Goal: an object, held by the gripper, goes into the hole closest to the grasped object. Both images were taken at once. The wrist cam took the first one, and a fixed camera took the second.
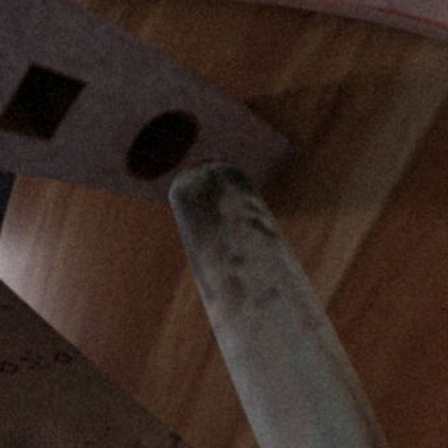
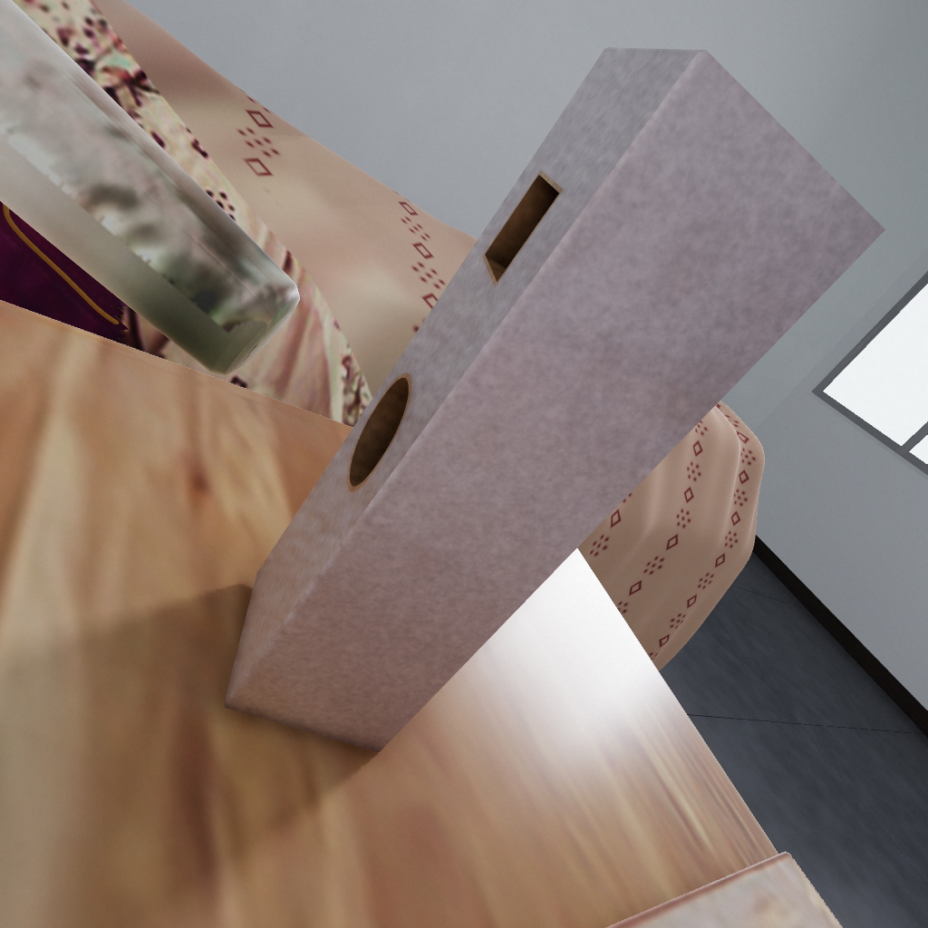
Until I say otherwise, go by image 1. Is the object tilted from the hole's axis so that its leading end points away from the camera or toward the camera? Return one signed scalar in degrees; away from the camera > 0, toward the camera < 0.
7
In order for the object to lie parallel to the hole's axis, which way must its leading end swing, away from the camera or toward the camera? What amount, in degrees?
toward, 7°
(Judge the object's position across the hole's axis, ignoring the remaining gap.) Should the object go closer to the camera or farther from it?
Farther
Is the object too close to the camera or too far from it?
Too close
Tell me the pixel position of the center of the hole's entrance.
(162, 146)
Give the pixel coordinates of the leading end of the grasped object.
(205, 178)
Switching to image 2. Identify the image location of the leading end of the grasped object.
(266, 339)
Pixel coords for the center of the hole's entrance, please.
(378, 430)
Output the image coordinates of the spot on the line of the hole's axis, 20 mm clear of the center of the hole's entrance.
(294, 388)
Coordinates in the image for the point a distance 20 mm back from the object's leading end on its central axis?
(181, 261)
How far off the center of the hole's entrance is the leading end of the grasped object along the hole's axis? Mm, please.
30 mm
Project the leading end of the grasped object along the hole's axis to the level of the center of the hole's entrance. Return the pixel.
(399, 410)
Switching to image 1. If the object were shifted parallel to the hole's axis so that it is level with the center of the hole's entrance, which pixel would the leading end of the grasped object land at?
(153, 128)
